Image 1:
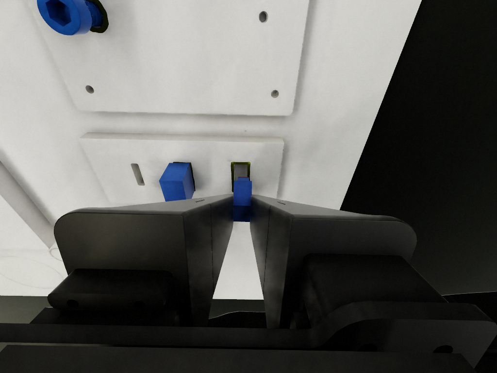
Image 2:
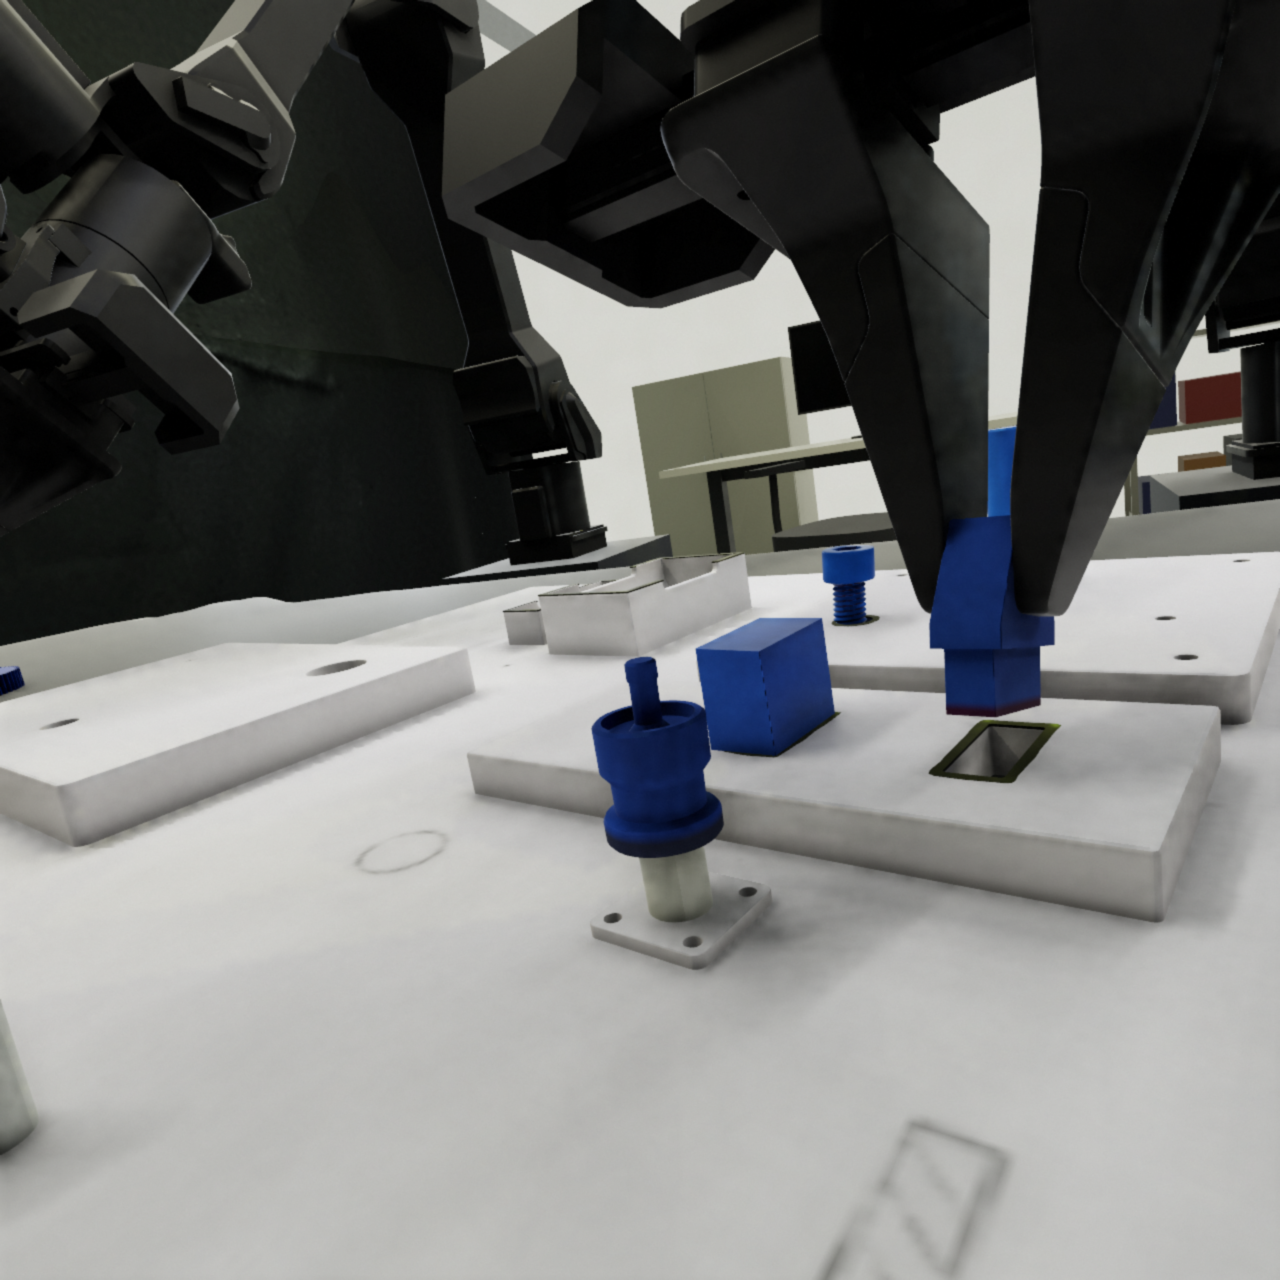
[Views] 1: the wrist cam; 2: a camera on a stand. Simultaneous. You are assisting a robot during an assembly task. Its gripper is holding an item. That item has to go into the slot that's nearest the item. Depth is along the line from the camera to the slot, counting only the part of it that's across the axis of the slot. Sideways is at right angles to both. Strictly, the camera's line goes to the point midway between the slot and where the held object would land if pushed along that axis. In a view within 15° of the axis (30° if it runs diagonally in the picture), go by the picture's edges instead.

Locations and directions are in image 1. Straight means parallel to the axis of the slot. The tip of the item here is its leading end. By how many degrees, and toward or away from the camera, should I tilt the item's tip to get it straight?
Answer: 13 degrees, toward the camera.
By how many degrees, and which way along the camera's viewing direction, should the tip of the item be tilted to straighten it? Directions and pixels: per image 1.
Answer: 13° toward the camera
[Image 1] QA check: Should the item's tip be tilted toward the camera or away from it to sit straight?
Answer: The tip should be tilted 13° toward the camera.
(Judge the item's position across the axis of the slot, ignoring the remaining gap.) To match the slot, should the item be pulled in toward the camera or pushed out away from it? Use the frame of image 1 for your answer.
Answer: Pulled in
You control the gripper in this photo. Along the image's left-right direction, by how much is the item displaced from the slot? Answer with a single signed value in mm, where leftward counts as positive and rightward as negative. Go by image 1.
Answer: -1.9 mm
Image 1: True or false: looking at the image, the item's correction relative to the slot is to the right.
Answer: False
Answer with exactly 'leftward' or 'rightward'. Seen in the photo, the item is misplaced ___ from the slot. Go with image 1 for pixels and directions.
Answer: rightward
